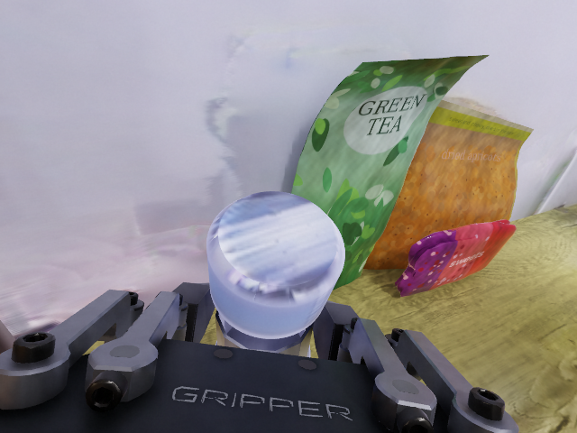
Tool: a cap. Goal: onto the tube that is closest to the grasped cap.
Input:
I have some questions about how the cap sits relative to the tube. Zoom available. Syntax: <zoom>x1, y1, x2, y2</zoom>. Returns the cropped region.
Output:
<zoom>160, 160, 420, 420</zoom>
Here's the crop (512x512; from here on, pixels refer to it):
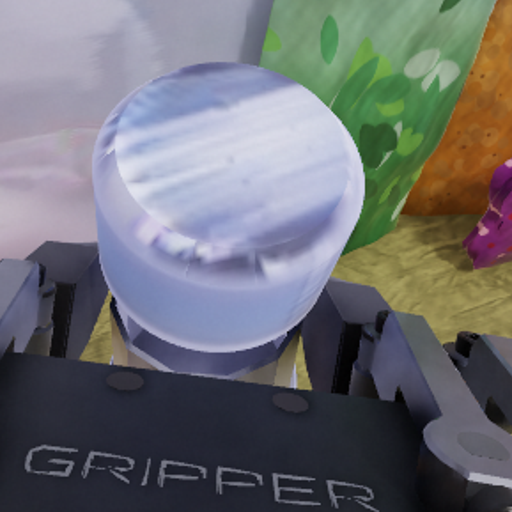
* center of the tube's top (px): x=209, y=292
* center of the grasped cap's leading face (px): x=216, y=240
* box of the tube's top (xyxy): [111, 223, 304, 380]
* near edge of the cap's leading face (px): x=206, y=354
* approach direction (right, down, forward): [-0.09, 0.82, 0.57]
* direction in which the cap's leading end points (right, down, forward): [-0.15, 0.66, 0.73]
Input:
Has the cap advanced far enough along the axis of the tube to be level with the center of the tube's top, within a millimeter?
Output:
no
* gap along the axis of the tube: 15.3 mm
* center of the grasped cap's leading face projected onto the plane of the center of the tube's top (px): x=212, y=285
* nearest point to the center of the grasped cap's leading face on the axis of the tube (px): x=212, y=247
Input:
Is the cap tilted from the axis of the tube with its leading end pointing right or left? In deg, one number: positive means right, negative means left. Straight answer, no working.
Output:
-4
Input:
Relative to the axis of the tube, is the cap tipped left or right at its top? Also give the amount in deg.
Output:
4° right
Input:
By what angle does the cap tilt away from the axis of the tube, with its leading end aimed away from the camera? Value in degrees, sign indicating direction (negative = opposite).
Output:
13
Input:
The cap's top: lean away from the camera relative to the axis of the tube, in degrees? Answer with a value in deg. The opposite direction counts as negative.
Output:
-13
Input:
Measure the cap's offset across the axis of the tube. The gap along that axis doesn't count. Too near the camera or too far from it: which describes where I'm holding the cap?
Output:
Too far from it.
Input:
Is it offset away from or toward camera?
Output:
Away
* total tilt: 14°
